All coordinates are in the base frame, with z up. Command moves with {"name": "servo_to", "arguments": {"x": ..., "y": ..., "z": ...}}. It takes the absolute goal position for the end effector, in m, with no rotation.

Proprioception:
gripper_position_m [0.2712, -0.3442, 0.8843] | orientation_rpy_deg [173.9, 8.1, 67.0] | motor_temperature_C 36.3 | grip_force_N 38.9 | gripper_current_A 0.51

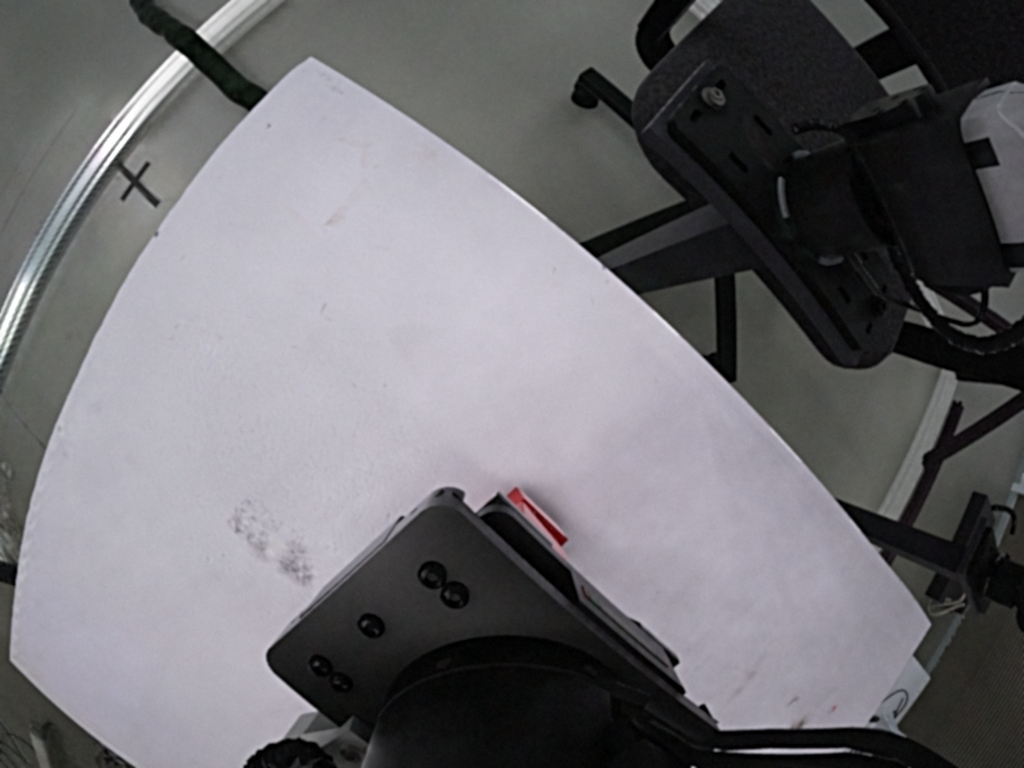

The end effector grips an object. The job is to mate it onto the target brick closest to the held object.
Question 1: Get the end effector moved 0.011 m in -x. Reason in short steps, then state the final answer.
Now at [0.2712, -0.3442, 0.8843]
Move by [-0.0110, 0.0000, 0.0000]
x: 0.2712 - 0.0110 = 0.2602
y: -0.3442 + 0.0000 = -0.3442
z: 0.8843 + 0.0000 = 0.8843
=> {"name": "servo_to", "arguments": {"x": 0.2602, "y": -0.3442, "z": 0.8843}}
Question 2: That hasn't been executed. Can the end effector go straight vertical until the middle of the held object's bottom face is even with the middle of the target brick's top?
{"name": "servo_to", "arguments": {"x": 0.2712, "y": -0.3442, "z": 0.8759}}
